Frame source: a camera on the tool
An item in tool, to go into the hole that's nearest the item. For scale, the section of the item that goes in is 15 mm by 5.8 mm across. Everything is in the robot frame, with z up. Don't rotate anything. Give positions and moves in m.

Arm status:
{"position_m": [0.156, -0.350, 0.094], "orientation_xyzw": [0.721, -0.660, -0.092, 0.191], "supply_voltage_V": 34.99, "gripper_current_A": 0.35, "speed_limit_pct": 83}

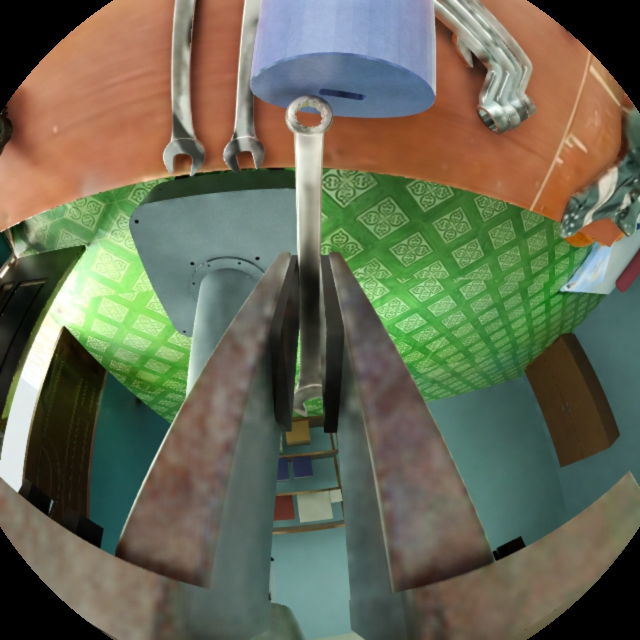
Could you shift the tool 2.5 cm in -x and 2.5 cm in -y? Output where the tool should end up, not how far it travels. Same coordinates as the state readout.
[0.131, -0.375, 0.094]
